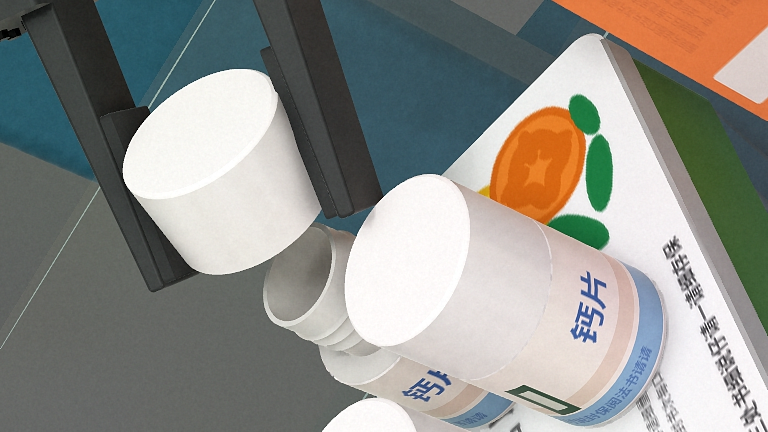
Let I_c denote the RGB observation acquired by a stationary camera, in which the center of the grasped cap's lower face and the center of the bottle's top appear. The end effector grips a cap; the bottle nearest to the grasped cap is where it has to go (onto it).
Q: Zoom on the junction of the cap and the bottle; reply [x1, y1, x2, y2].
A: [60, 110, 360, 410]
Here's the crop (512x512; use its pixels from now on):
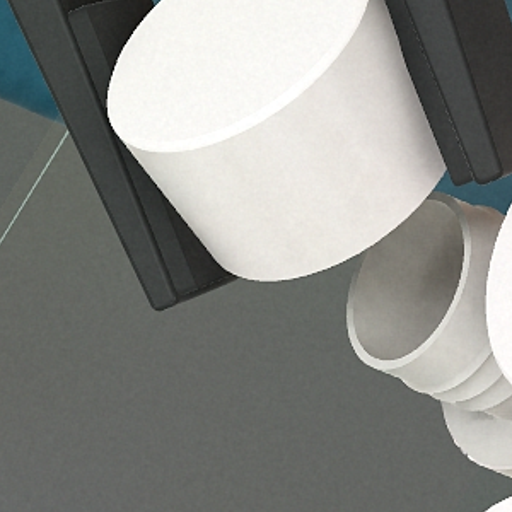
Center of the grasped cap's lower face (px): [335, 169]
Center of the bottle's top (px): [407, 279]
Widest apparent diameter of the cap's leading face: 298 px
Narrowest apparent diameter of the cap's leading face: 163 px
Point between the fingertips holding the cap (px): [353, 228]
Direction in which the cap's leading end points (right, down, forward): [0.47, 0.67, 0.58]
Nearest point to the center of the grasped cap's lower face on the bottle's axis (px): [304, 235]
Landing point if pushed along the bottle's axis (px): [437, 214]
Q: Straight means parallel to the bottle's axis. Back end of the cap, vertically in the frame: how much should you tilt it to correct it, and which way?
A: 24.5°, down
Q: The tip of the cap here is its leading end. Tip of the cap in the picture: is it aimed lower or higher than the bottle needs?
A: lower
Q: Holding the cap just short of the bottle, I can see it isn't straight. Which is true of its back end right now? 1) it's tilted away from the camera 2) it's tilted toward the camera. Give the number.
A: 2
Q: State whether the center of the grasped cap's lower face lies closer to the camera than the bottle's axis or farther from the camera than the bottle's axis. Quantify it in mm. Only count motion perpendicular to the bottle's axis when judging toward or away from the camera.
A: 1 mm closer
